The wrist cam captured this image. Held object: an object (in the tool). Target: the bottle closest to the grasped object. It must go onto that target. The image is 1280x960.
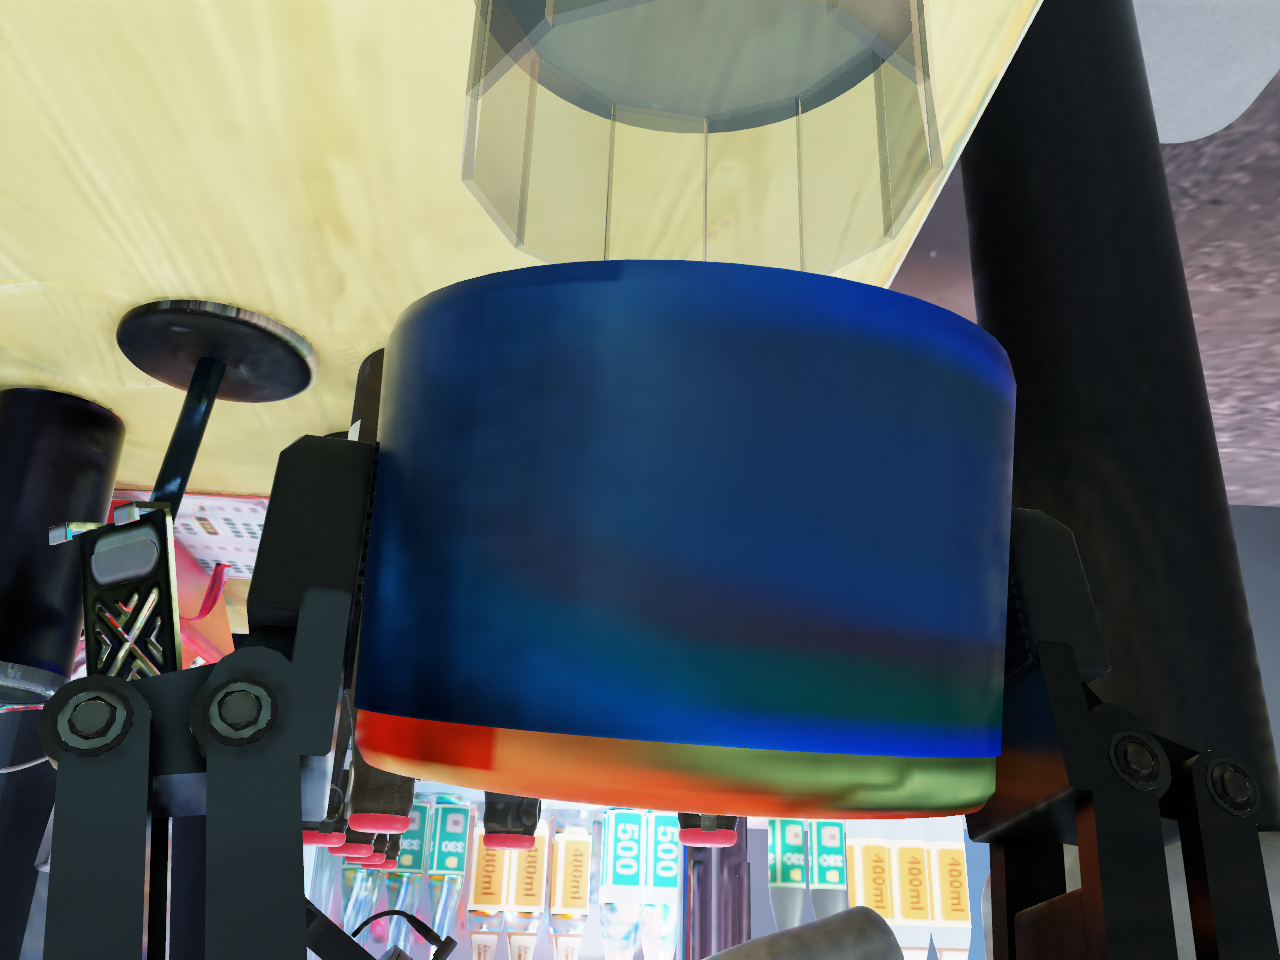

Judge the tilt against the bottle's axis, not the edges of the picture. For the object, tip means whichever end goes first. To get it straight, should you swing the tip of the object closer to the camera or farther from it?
farther

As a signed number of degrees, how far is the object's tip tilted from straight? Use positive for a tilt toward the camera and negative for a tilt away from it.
+12°

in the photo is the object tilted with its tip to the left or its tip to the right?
right

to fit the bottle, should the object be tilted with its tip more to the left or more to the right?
left

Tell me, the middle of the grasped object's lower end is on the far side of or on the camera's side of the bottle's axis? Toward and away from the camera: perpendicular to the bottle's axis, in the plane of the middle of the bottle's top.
camera's side

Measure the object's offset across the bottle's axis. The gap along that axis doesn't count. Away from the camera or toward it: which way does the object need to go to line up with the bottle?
away

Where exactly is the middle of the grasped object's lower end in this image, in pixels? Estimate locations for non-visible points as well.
(695, 374)

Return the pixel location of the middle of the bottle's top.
(698, 174)

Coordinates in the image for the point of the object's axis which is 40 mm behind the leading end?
(670, 769)

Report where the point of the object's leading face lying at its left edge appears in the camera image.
(398, 357)

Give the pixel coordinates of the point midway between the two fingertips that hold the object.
(679, 509)

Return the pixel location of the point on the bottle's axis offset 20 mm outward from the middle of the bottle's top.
(696, 321)

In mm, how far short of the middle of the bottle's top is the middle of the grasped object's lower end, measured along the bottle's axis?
29.1 mm

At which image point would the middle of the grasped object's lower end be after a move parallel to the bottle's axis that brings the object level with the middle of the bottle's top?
(698, 148)

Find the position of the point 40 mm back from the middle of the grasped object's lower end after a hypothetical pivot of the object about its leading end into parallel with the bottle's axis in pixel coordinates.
(690, 767)

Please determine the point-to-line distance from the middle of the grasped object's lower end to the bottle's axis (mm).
4.6 mm
